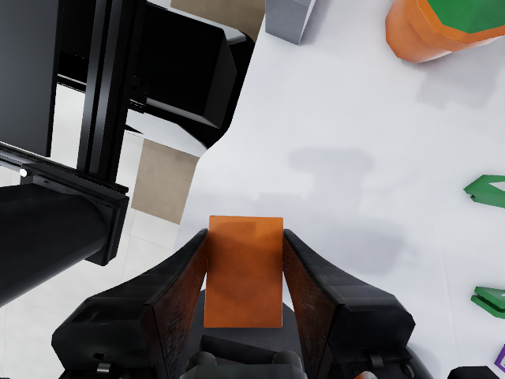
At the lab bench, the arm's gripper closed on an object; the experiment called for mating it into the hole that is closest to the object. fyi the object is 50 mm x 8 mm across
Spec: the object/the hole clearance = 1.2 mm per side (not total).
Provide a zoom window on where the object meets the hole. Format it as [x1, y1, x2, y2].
[130, 149, 360, 379]
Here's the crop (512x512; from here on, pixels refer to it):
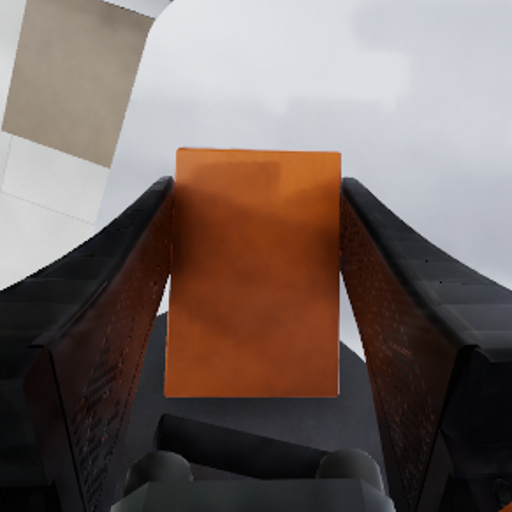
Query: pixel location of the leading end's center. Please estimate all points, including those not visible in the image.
[252, 388]
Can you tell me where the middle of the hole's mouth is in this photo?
[245, 452]
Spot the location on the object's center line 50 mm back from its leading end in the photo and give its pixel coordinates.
[257, 214]
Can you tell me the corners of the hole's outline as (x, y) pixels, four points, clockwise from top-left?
[162, 412], [334, 453], [338, 498], [147, 452]
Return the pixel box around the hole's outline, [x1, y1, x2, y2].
[147, 412, 338, 498]
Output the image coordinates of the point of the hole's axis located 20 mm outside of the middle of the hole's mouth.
[257, 395]
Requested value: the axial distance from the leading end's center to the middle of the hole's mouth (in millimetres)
13.8 mm
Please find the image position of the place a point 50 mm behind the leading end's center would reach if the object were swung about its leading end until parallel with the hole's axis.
[284, 238]
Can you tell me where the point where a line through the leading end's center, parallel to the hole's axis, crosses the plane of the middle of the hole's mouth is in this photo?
[244, 426]
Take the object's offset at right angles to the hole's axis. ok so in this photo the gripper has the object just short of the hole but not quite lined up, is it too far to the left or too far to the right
too far to the left
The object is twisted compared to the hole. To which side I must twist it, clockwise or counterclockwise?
Clockwise
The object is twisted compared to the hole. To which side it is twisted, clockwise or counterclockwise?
Counterclockwise
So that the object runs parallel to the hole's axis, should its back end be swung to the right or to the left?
right
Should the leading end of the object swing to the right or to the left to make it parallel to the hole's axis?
left
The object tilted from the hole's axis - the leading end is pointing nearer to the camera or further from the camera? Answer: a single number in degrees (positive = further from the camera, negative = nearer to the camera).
-15
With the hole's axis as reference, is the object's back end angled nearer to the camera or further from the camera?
further
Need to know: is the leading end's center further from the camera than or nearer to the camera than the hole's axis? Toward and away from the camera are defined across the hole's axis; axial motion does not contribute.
further
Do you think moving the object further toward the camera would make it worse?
No
